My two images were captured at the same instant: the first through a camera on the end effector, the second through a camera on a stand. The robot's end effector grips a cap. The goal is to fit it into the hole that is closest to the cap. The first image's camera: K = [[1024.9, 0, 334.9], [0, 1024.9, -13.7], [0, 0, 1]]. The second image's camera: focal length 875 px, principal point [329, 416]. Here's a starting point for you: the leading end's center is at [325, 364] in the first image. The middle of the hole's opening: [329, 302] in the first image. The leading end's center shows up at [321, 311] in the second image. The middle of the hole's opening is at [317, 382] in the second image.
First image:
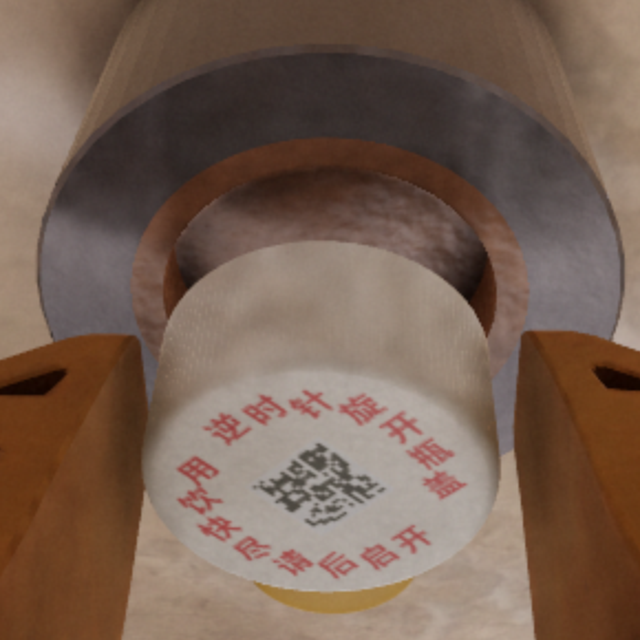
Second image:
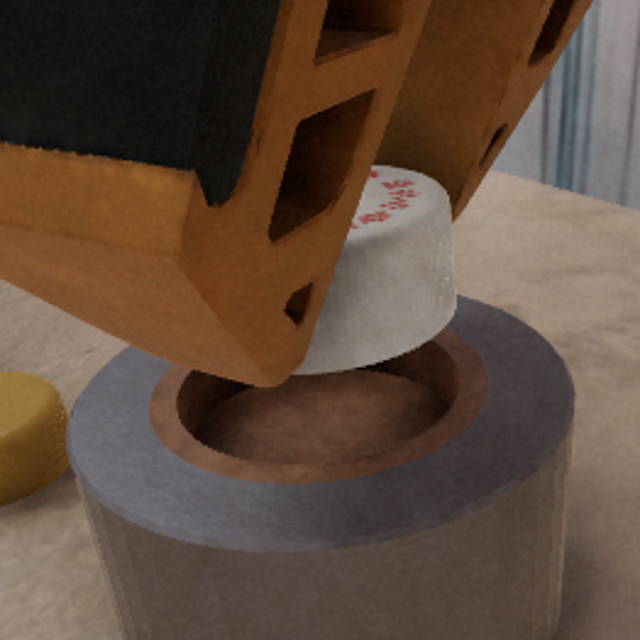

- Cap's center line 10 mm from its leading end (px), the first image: [321, 458]
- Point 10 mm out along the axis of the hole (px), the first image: [327, 379]
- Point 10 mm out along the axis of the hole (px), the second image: [309, 307]
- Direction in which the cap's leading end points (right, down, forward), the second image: [0.11, 0.85, 0.51]
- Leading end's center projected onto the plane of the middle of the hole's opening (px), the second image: [329, 384]
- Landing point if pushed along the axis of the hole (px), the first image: [327, 290]
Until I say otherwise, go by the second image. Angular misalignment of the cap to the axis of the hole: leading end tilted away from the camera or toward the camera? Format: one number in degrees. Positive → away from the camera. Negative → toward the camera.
-1
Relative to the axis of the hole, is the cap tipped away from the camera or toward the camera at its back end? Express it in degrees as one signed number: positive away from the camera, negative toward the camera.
+1
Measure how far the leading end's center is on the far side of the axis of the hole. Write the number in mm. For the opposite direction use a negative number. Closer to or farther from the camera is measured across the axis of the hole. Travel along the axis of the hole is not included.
-1
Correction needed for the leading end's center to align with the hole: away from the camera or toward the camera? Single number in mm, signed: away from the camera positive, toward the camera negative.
+1
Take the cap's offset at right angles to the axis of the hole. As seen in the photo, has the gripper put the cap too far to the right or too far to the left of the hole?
It has put it too far to the right.
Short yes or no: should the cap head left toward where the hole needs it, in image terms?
Yes
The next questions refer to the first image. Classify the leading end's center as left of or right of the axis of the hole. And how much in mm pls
0 mm
